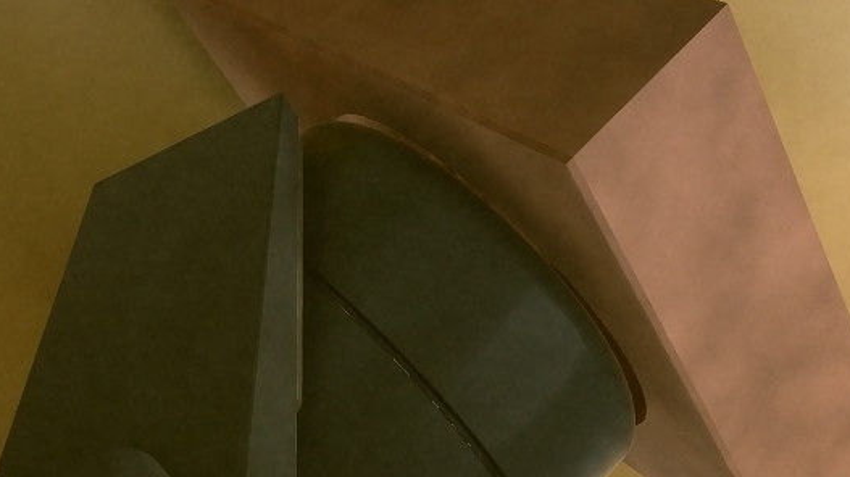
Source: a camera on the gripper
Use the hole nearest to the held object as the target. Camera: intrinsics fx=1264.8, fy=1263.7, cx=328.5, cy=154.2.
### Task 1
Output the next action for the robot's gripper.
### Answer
Tilt the held object's rear end 3° away from the camera, pivoting on its leading end. Shift the held object 10.2 mm away from the camera. Then push it straight in.

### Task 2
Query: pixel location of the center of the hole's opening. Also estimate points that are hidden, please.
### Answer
[480, 272]

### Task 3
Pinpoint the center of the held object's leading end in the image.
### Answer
[472, 277]

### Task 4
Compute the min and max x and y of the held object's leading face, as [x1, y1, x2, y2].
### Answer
[324, 113, 643, 435]

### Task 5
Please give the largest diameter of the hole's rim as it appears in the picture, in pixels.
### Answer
428 px

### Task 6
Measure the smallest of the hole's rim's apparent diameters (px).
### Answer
100 px

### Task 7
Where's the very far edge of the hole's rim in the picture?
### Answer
[450, 301]

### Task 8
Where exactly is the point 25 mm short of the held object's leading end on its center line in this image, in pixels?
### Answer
[330, 417]

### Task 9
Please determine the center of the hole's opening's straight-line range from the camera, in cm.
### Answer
17.1 cm

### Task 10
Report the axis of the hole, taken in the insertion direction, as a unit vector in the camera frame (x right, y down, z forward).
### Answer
[0.71, -0.67, 0.21]

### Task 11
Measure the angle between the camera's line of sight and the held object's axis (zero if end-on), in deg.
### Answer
74°

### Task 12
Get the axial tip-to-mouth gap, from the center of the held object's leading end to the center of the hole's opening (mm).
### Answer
3.6 mm

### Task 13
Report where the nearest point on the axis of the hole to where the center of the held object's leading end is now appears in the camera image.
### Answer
[461, 290]

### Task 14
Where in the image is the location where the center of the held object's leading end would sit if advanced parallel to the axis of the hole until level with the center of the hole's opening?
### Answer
[492, 257]
